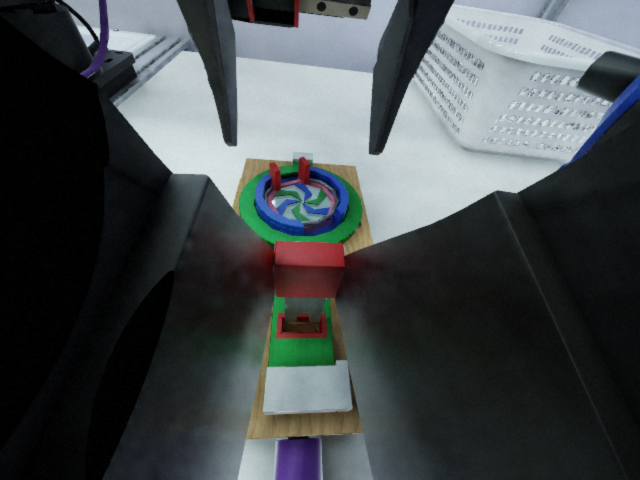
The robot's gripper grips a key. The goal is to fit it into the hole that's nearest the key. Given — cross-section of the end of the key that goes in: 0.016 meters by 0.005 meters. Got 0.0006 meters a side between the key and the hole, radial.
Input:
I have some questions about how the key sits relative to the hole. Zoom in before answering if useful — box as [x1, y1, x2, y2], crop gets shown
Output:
[230, 250, 340, 360]
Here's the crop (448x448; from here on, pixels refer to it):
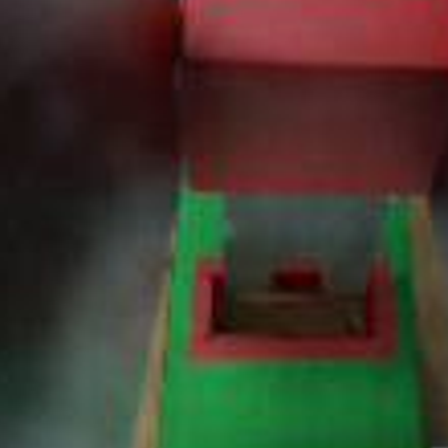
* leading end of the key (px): (295, 282)
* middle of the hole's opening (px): (293, 305)
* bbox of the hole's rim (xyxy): [213, 277, 370, 335]
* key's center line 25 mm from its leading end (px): (307, 181)
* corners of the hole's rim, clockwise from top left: (216, 277), (368, 277), (370, 334), (213, 335)
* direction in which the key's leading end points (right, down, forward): [-0.10, 0.64, 0.76]
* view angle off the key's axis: 21.7°
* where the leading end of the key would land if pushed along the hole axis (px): (294, 285)
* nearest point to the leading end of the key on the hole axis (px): (293, 303)

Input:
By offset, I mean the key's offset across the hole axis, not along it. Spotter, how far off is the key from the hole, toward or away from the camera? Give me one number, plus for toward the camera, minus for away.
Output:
-2.4 mm

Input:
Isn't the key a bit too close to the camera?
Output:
No

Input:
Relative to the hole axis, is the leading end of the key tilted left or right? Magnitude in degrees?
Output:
0.5° right
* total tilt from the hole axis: 0.7°
